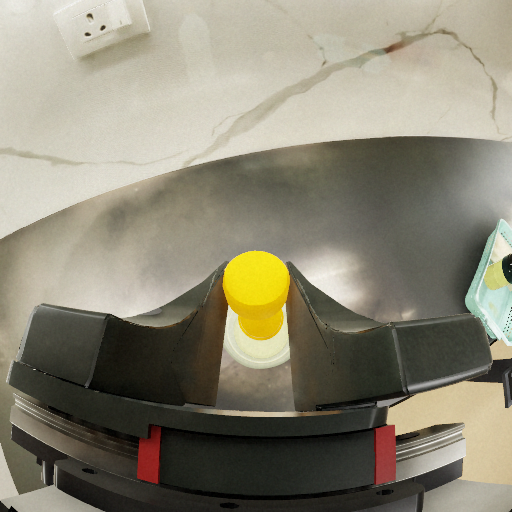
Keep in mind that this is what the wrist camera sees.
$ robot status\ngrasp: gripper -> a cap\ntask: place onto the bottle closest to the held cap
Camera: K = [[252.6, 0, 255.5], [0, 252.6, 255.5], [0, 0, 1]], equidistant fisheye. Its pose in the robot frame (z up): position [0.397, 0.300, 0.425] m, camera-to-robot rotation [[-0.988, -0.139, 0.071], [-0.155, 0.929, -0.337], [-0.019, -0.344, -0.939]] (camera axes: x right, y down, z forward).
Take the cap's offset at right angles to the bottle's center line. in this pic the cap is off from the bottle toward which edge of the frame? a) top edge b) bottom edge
a
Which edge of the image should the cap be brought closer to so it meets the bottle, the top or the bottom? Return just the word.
bottom
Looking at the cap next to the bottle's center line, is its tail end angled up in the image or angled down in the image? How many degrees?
up, 14 degrees
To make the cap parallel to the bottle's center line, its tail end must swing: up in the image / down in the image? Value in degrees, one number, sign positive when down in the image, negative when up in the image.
14
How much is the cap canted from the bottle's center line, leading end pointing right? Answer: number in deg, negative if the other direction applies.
0
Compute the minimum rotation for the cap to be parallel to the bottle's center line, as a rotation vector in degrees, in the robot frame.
[-14, -2, 0]
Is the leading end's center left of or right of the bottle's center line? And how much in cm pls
left, 0.22 cm
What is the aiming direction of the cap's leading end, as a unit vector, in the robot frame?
[-0.04, 0.25, -0.97]
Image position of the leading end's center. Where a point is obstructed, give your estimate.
[256, 291]
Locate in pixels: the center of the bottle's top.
[260, 316]
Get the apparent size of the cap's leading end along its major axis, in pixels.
62 px
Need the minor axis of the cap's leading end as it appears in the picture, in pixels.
55 px
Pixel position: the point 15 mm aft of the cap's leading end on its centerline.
[255, 277]
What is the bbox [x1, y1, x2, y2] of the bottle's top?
[240, 296, 281, 337]
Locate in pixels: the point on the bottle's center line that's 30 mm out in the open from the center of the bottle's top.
[260, 310]
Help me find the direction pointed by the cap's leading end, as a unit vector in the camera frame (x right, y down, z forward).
[0.02, 0.57, 0.82]
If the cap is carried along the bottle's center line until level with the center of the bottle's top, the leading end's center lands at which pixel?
[257, 302]
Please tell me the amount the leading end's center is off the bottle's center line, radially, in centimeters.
0.99 cm
